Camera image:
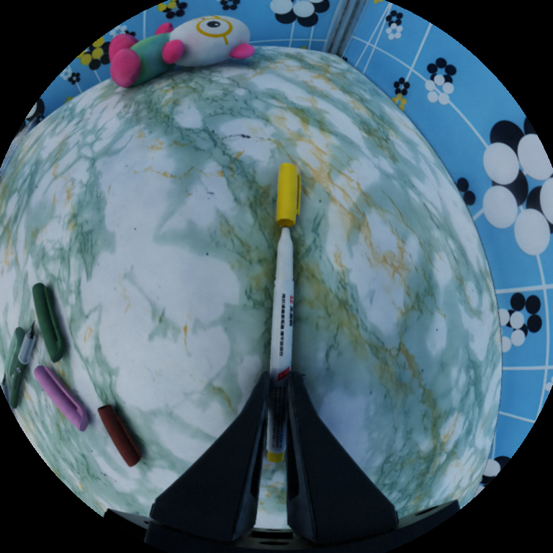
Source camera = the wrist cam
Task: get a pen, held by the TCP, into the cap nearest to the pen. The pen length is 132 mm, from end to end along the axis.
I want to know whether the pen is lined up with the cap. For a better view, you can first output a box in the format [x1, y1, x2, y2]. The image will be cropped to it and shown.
[230, 190, 330, 290]
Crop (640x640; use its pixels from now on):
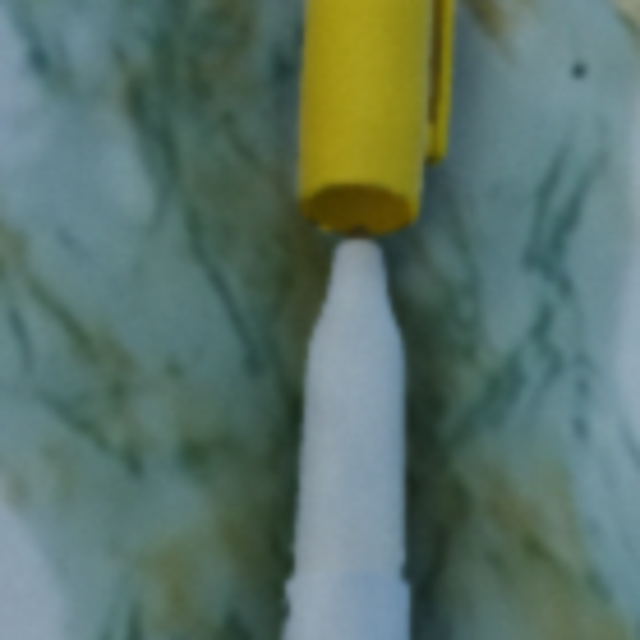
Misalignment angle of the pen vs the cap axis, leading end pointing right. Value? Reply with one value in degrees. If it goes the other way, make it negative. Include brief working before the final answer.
Leading end at (359, 226)
30 mm back along its center line: (348, 552)
If it were straight, that would be at (342, 555)
The difference has a component of 6.6 px right
At about 12.27 px/mm, that's 6.6 / 12.27 = 0.5 mm
Its rear end leans asin(0.5 / 30) = 1° that way, so its leading end points left
So: -1
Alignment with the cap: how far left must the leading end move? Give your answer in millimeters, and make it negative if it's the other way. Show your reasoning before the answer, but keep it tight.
Leading end at (359, 226), cap at (358, 210)
Gap along the axis ≈ 0.6 mm
Pushed straight in, it lands at (359, 220)
Its miss has a component of 1.6 px right
Scale that way ≈ 11.33 px/mm
Offset = 1.6 / 11.33 = 0.1 mm
So: +0.1
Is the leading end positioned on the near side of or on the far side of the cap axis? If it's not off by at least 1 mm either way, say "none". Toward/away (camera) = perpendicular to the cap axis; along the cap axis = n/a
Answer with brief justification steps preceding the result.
Leading end at (359, 226), cap at (358, 210)
Gap along the axis ≈ 0.6 mm
Pushed straight in, it lands at (359, 220)
Its miss has a component of 10.1 px to the far side
Scale that way ≈ 5.16 px/mm
Offset = 10.1 / 5.16 = 2.0 mm
So: far side
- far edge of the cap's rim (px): (357, 233)
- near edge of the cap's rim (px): (360, 184)
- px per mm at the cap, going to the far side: 5.2
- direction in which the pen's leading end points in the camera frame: [0.04, -0.97, 0.25]
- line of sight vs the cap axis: 62 degrees
